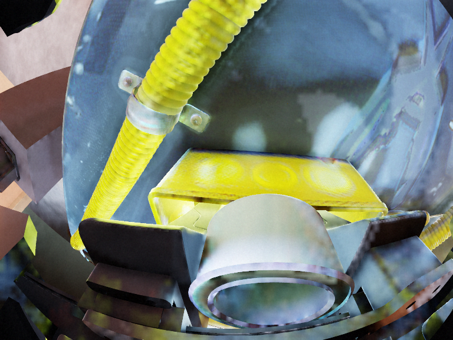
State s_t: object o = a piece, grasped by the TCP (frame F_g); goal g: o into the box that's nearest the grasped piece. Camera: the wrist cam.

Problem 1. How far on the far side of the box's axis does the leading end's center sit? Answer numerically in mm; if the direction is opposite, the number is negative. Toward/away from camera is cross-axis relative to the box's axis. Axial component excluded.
-34
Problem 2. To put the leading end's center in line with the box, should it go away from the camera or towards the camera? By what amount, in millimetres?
Away, 34 mm
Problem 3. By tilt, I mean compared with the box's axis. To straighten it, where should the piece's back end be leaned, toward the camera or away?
It should be leaned away from the camera.
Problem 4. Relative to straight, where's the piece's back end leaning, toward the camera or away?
It's leaning toward the camera.
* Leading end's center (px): [265, 243]
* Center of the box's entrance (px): [266, 251]
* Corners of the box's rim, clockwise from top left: [151, 196], [384, 212], [335, 275], [177, 265]
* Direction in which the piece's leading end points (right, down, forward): [0.14, -0.47, 0.87]
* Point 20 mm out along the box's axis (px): [265, 287]
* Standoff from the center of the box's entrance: 18 mm
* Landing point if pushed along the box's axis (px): [265, 204]
